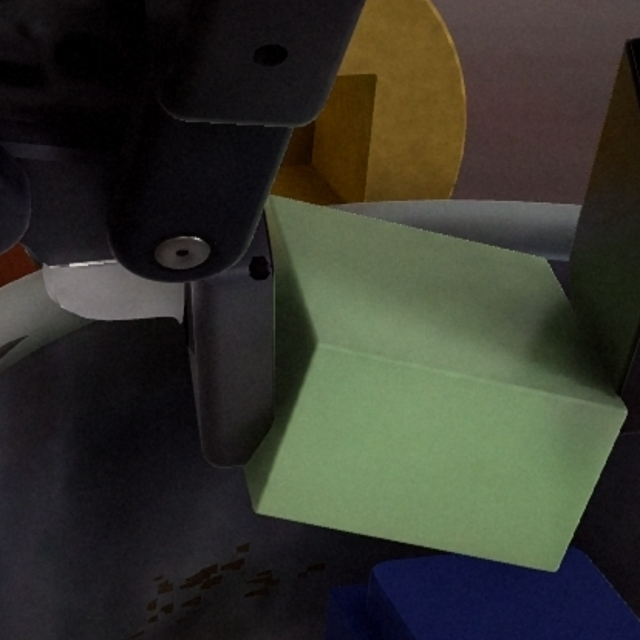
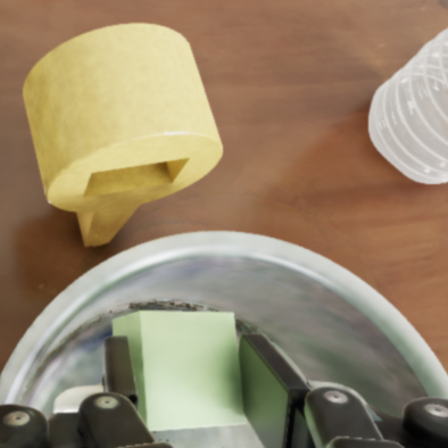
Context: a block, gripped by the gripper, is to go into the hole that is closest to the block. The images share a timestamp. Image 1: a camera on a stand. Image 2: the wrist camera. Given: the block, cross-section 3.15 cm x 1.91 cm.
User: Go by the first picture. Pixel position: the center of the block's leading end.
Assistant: [379, 303]

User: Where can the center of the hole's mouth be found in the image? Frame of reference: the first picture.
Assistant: [247, 156]

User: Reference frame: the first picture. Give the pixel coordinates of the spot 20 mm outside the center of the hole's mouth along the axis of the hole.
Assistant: [301, 222]

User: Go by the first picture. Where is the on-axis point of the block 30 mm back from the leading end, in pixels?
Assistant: [436, 454]

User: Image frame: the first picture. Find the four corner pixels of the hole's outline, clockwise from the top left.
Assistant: [124, 86], [377, 73], [361, 222], [116, 239]

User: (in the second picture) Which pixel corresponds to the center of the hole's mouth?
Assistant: [134, 178]

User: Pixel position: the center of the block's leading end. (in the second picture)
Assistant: [172, 316]

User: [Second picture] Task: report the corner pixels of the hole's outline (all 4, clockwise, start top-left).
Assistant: [91, 172], [190, 157], [172, 183], [82, 197]

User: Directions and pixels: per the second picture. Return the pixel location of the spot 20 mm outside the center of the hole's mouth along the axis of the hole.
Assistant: [150, 235]

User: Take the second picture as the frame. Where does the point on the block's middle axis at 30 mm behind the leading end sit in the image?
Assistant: [180, 420]

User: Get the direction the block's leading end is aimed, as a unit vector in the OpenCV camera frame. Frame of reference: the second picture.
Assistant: [-0.04, -0.96, 0.27]

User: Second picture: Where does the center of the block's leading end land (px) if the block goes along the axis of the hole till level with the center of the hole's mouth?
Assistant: [133, 175]

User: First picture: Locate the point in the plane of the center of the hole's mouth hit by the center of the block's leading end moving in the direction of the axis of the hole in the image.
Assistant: [241, 138]

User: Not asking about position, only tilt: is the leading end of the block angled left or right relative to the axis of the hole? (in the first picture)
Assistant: right

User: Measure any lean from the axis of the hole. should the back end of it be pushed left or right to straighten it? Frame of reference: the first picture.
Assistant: right

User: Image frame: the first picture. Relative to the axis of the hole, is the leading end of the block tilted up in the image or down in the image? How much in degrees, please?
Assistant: up, 1°

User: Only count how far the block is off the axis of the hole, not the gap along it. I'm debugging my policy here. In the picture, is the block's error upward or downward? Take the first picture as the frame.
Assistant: Upward

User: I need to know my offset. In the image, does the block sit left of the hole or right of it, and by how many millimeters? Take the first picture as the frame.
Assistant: Left of it, 0.8 mm

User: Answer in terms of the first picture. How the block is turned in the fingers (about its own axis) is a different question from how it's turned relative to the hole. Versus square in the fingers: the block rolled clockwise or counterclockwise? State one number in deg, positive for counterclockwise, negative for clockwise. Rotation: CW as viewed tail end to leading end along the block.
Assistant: -20

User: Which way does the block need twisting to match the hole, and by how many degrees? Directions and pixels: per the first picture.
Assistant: Counterclockwise, 13°
